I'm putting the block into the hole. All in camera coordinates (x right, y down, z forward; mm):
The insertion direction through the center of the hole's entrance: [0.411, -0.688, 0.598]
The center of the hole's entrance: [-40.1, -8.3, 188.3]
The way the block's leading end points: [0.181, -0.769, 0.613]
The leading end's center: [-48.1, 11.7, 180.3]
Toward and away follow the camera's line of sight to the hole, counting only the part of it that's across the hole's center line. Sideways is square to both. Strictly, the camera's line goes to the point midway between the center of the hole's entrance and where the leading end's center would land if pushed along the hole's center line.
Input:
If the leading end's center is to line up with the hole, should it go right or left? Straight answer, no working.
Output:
left
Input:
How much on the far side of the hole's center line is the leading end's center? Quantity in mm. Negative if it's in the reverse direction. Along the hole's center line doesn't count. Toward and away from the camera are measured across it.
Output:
5.4
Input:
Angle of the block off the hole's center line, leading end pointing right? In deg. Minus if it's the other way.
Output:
-13
